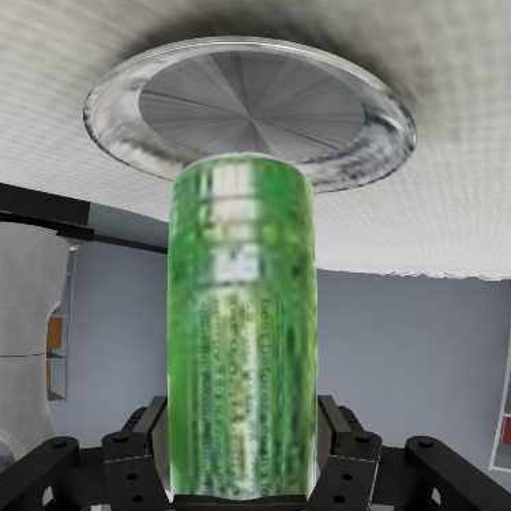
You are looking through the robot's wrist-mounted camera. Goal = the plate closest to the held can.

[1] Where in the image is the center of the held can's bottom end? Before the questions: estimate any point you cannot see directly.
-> [241, 179]
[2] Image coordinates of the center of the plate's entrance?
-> [248, 145]
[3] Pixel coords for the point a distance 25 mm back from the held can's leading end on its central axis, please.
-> [241, 236]
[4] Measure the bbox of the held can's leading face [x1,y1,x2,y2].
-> [179, 150, 303, 201]
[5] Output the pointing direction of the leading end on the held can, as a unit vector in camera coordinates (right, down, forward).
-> [-0.01, -1.00, 0.03]
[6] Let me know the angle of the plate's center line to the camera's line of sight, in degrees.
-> 65°
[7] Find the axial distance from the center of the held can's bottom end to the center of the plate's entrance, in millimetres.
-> 15.3 mm
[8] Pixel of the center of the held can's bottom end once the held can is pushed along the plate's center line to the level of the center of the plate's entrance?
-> [244, 146]
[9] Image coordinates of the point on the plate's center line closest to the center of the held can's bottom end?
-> [245, 178]
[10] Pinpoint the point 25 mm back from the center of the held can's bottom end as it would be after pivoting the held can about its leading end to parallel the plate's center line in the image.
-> [236, 237]
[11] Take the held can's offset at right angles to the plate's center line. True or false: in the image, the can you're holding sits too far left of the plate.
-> True
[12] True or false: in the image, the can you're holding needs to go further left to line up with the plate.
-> False
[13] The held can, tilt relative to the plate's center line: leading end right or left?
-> left
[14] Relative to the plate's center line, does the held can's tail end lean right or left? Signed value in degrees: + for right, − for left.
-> +5
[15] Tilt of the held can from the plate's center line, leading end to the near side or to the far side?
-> far side
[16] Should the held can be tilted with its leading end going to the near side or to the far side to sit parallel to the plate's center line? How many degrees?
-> near side, 5°
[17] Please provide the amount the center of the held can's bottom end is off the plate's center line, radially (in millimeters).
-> 1.8 mm
